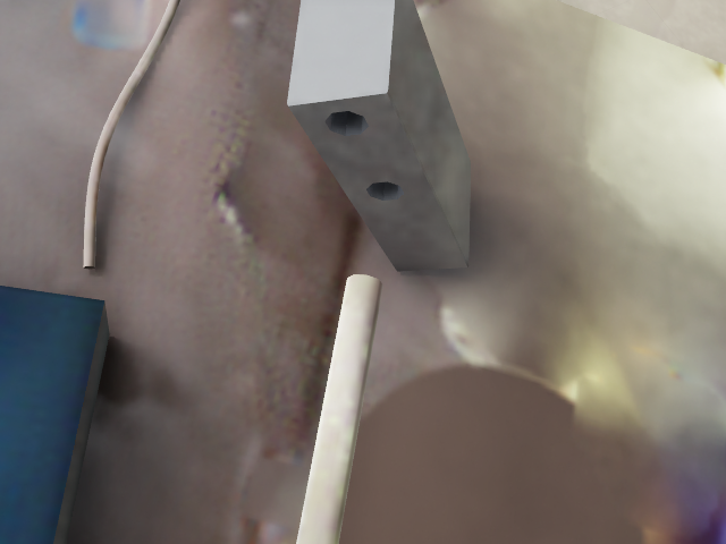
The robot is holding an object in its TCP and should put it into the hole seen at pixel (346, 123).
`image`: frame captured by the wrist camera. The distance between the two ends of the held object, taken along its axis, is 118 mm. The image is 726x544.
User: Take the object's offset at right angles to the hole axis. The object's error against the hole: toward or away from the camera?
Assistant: Toward
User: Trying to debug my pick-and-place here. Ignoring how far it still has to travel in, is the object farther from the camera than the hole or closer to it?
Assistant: Closer
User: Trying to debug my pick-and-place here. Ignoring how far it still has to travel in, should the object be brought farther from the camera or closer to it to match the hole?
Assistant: Farther
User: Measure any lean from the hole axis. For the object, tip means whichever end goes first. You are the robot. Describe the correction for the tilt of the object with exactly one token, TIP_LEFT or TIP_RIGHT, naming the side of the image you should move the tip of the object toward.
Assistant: TIP_LEFT
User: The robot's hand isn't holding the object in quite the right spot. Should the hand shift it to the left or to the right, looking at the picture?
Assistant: It should shift it to the left.
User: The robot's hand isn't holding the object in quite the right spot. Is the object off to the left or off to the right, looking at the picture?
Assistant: It's off to the right.
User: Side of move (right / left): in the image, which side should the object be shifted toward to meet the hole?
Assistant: Left
